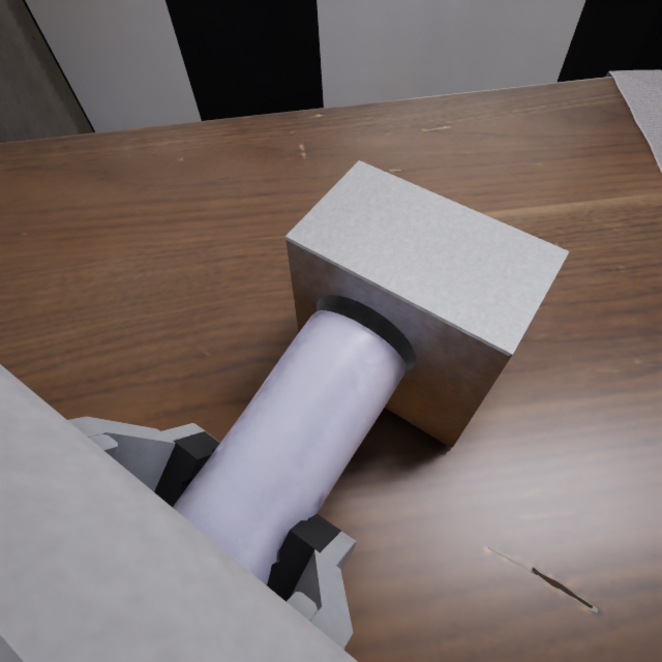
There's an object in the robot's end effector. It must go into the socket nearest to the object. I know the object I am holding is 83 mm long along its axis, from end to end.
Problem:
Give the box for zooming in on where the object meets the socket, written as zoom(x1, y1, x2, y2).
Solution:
zoom(170, 272, 560, 662)
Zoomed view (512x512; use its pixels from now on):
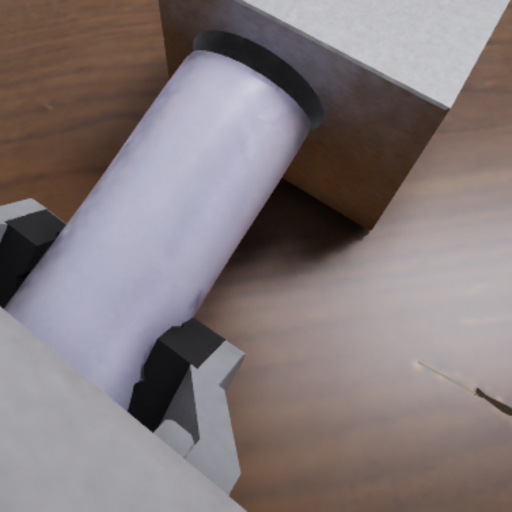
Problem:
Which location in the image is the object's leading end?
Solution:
(249, 90)
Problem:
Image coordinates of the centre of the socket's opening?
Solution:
(255, 82)
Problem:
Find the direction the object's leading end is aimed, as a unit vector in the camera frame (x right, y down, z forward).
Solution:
[0.55, -0.78, 0.30]
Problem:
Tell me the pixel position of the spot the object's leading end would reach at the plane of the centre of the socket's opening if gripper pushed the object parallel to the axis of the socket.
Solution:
(255, 82)
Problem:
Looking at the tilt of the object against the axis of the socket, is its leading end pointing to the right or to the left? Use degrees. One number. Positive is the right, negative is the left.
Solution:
-3
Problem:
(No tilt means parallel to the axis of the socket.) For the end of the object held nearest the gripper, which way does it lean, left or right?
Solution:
right
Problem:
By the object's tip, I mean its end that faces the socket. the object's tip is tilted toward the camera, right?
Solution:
yes
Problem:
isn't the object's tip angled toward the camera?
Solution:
yes
